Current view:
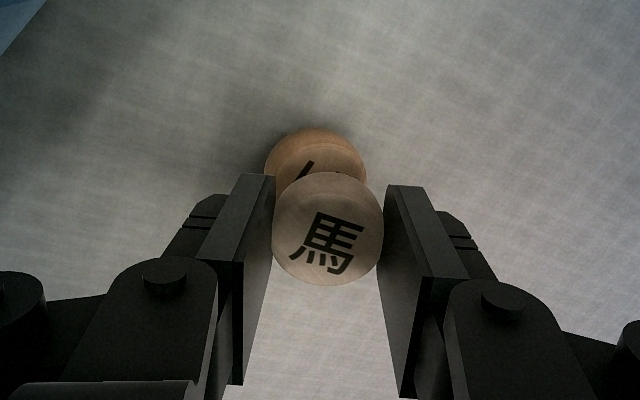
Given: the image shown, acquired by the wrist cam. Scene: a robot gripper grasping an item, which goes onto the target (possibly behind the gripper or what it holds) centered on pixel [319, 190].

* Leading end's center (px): [327, 217]
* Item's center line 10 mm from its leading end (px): [326, 243]
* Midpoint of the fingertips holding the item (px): [328, 236]
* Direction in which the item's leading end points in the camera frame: [0.03, -0.51, 0.86]
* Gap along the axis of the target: 7.4 mm
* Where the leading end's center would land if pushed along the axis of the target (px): [320, 200]
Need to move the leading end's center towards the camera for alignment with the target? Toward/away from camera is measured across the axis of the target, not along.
Yes
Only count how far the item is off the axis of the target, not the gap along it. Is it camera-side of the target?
No.
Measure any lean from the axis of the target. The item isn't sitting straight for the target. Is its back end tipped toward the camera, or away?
Toward
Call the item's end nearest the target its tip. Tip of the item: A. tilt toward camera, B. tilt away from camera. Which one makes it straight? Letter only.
A
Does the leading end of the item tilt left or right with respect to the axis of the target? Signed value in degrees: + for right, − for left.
+13
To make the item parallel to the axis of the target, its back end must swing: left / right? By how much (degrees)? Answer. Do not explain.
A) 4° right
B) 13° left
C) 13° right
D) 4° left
C
